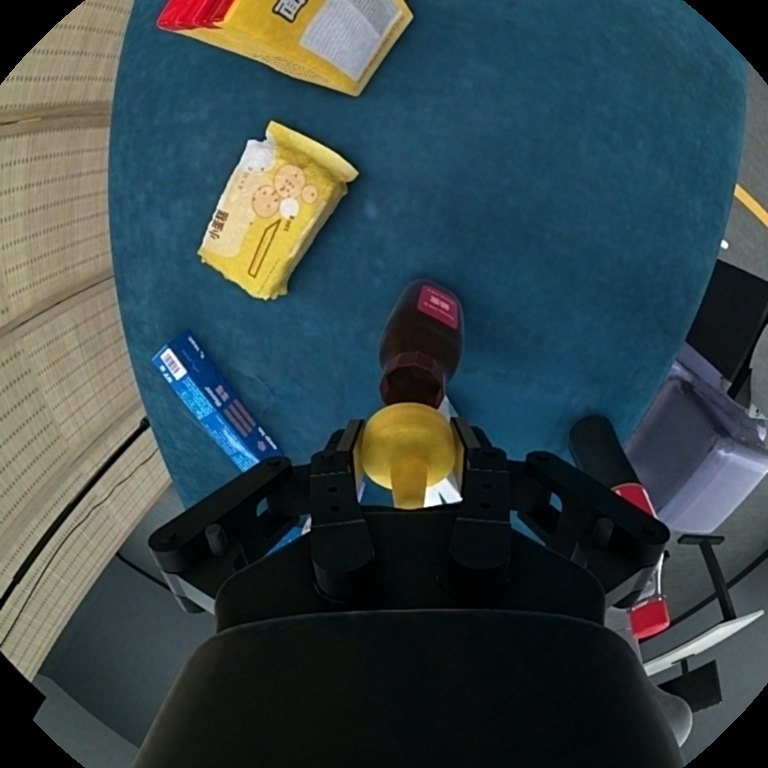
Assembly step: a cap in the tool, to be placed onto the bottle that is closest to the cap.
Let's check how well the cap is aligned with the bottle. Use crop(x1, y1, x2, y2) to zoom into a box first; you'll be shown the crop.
crop(320, 330, 560, 570)
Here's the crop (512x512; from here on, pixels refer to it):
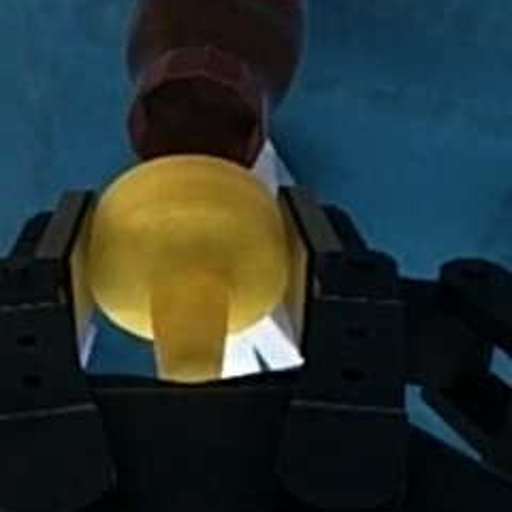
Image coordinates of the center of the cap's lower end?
[187, 229]
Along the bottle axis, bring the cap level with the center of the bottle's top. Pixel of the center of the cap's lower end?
[203, 148]
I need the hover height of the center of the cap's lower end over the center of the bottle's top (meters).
0.0314
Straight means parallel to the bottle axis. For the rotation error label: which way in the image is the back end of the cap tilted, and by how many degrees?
Right, 8.5°
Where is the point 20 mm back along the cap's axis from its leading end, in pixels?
[189, 298]
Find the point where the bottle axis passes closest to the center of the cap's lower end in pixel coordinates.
[178, 212]
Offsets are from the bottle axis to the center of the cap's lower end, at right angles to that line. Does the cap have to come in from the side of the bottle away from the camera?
Yes
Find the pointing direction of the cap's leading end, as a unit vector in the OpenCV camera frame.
[0.04, -0.55, 0.84]
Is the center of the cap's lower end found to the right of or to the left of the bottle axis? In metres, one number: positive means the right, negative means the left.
+0.0027
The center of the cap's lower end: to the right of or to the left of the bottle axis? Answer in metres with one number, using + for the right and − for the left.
+0.0027
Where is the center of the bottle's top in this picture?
[195, 133]
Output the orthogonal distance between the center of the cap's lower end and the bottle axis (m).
0.0050
